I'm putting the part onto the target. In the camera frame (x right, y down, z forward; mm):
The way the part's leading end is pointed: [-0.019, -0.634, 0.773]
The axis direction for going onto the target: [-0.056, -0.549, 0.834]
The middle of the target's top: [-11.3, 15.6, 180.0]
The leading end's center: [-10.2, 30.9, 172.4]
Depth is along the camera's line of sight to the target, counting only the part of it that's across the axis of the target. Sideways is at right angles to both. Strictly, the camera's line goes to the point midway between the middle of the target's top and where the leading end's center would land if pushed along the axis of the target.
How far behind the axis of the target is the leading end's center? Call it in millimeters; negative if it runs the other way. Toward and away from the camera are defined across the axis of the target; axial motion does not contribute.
9

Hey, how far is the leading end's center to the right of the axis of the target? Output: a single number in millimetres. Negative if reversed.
1

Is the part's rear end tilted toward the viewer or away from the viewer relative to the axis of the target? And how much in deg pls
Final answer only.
away, 6°

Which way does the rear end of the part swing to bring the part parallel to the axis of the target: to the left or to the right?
right
